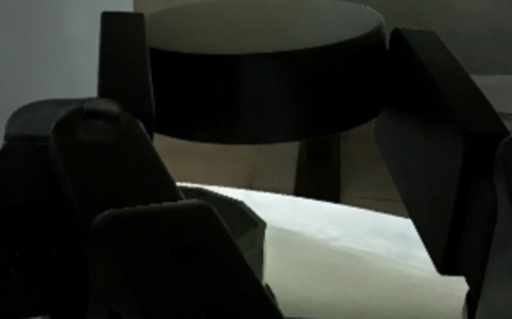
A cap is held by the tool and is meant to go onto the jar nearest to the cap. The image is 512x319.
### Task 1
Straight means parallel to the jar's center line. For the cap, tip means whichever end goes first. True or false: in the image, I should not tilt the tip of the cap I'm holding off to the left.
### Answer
False

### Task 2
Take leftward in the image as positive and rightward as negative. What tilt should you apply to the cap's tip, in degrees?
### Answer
4°

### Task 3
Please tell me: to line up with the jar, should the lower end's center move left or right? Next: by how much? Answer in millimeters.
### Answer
left, 17 mm

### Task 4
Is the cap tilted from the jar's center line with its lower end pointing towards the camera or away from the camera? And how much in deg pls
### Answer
towards, 1°

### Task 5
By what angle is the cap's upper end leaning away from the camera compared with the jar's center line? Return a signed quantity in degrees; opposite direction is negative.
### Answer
+1

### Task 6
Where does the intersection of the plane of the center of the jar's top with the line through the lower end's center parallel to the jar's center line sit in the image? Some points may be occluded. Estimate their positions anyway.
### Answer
(253, 229)

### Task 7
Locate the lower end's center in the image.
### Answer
(255, 103)

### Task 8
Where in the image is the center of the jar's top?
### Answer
(158, 227)

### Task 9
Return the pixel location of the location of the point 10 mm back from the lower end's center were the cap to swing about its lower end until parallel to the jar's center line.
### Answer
(255, 47)

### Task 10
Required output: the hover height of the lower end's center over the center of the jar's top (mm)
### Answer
23 mm
